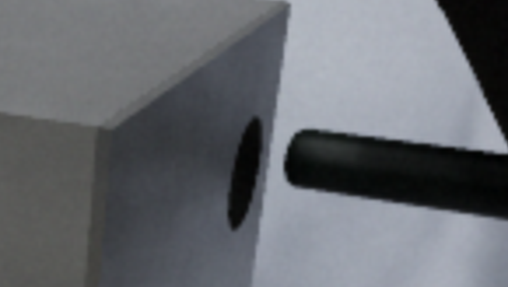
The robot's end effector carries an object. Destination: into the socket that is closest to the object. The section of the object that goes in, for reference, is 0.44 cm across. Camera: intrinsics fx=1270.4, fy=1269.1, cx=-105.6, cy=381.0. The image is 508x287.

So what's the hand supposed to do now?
Move the object 0.17 cm down in the image and 0.17 cm towards the camera. Then slide it straight in.
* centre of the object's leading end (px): (288, 156)
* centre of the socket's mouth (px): (245, 174)
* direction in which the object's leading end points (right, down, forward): [-0.87, -0.22, 0.44]
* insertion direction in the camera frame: [-0.88, -0.22, 0.43]
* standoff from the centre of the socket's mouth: 0.25 cm
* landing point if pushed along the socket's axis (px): (255, 151)
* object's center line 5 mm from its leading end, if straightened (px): (358, 166)
